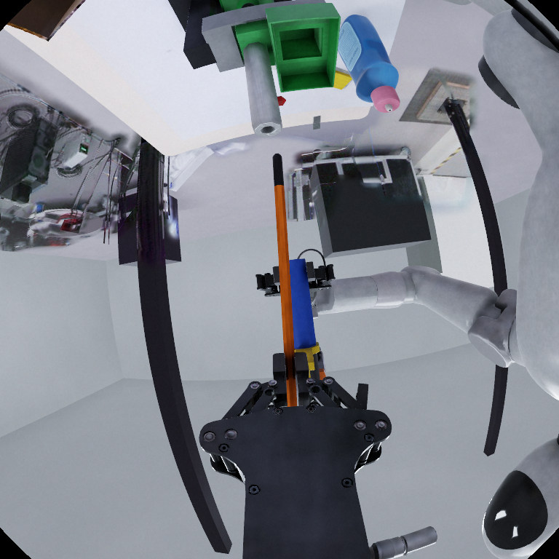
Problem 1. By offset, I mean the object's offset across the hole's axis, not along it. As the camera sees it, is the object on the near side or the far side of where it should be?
the near side
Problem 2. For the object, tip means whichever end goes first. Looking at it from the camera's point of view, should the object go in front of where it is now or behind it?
behind
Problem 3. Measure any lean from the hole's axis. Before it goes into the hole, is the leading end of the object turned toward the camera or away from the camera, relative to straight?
away
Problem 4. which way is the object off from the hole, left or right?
right
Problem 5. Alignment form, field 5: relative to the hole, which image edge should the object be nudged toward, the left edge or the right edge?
Left edge
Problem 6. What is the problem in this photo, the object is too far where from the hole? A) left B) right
B
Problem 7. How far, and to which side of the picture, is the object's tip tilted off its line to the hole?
4° to the right
